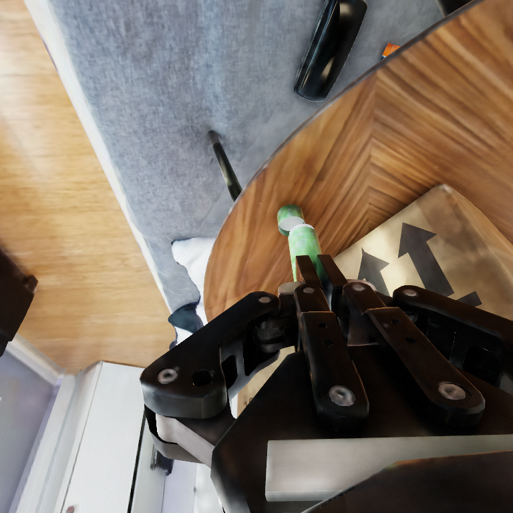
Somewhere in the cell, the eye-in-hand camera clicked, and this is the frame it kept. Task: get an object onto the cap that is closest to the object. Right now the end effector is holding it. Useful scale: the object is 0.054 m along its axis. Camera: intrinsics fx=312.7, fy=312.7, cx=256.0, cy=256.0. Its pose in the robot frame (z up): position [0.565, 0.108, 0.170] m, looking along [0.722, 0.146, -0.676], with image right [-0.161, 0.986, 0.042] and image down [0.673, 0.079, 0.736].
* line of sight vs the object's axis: 45°
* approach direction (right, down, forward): [-0.04, -0.74, 0.68]
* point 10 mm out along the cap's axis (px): (293, 232)
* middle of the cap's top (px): (291, 222)

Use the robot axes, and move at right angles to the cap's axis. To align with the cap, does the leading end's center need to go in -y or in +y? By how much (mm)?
-y, 2.6 mm

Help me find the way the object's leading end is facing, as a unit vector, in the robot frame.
[-0.01, 0.00, -1.00]
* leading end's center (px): (301, 232)

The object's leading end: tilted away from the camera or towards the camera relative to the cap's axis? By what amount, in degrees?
towards, 1°

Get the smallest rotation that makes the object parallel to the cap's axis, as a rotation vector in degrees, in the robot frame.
[0, -1, 0]

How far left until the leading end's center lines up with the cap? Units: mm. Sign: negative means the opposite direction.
5.4

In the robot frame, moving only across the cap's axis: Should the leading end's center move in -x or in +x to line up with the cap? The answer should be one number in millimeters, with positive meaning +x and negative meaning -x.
8.0

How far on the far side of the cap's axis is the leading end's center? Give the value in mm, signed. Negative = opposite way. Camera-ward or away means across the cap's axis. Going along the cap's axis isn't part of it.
-6.4

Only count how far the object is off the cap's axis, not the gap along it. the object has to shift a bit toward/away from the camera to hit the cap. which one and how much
away, 6.4 mm
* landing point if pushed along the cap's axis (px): (297, 213)
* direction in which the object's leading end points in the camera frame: [-0.04, -0.74, 0.67]
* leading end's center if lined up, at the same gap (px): (294, 240)

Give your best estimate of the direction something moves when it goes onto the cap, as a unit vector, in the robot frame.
[0.00, 0.00, -1.00]
